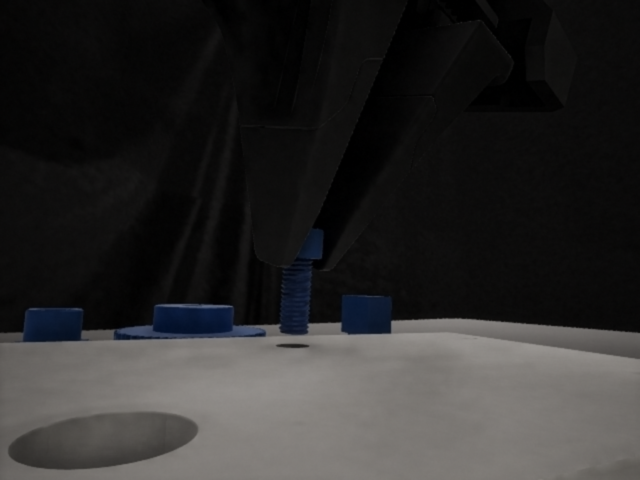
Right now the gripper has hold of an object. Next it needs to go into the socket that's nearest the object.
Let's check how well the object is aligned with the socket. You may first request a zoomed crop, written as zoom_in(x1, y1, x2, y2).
zoom_in(190, 220, 360, 390)
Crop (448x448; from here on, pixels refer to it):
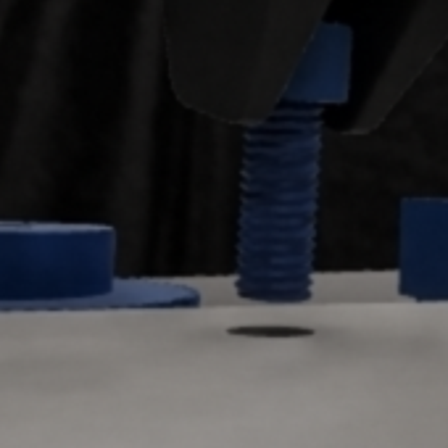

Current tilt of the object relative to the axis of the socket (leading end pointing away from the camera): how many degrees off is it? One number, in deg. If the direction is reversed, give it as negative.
6

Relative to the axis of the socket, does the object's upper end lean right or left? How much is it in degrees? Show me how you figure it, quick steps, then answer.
Leading end at x=272, y=294
20 mm back along its center line: x=286, y=100
If it were straight, that would be at x=278, y=100
The difference has a component of 7.6 px right
At about 9.6 px/mm, that's 7.6 / 9.6 = 0.8 mm
Its upper end leans asin(0.8 / 20) = 2° that way, so its leading end points left
Answer: Right, 2 deg

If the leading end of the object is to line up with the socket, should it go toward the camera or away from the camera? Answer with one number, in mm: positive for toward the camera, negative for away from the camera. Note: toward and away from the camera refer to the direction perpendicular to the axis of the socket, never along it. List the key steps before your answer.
Leading end at x=272, y=294, socket at x=270, y=330
Gap along the axis ≈ 3.6 mm
Pushed straight in, it lands at x=271, y=330
Its miss has a component of 0.6 px away from the camera
Scale that way ≈ 1.25 px/mm
Offset = 0.6 / 1.25 = 0.5 mm
Answer: 0.5
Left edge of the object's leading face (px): x=232, y=292
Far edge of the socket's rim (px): x=271, y=325
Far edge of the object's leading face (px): x=273, y=286
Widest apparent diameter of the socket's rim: 88 px
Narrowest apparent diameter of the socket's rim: 11 px
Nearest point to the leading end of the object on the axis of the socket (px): x=272, y=294
